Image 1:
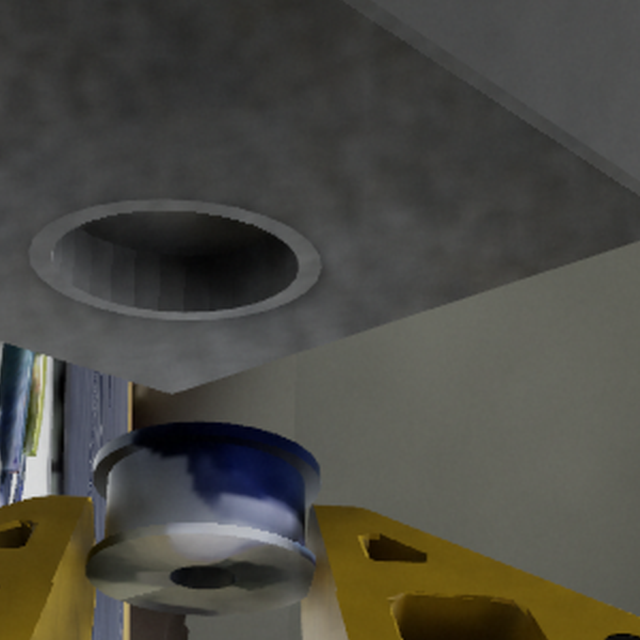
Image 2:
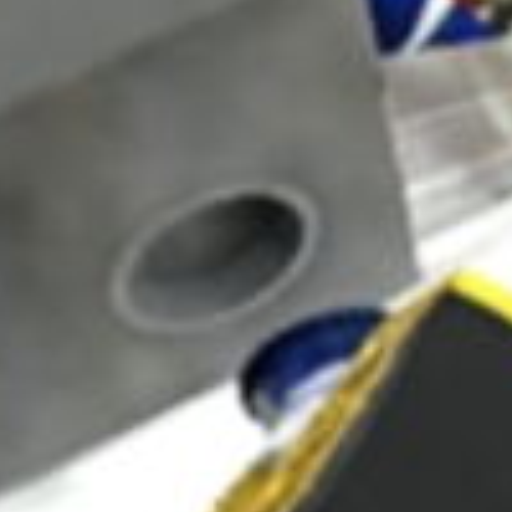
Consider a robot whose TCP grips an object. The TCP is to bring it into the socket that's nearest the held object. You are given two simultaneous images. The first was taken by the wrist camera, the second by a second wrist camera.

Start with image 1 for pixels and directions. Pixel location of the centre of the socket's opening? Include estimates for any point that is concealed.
[176, 266]

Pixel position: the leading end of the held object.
[207, 473]

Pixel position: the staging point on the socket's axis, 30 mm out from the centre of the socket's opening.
[167, 571]

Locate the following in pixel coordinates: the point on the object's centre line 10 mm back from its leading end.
[203, 570]

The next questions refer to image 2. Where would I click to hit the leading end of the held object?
[329, 368]

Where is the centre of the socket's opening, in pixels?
[217, 262]

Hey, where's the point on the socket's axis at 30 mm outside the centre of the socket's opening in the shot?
[324, 462]

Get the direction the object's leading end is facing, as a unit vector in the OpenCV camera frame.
[-0.31, -0.56, 0.77]

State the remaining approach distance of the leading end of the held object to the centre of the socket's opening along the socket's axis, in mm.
19.3 mm

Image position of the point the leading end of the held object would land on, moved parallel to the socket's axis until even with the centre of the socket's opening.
[261, 246]

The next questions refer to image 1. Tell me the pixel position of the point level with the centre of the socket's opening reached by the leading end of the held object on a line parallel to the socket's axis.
[211, 286]

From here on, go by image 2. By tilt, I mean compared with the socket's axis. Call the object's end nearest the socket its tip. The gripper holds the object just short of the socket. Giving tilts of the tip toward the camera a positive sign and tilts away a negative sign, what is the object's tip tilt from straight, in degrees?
-7.1°

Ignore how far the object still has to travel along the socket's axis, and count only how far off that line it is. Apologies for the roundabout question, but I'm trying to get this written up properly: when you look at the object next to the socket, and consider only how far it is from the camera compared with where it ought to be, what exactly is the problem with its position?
It's too far from the camera

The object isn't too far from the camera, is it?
Yes, it is.

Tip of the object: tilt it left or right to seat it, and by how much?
Left by 7.1°

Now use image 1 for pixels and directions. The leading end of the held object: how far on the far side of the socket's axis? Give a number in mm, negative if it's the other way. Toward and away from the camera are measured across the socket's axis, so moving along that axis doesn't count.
4.7

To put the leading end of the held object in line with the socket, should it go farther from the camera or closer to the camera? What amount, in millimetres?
4.7 mm closer
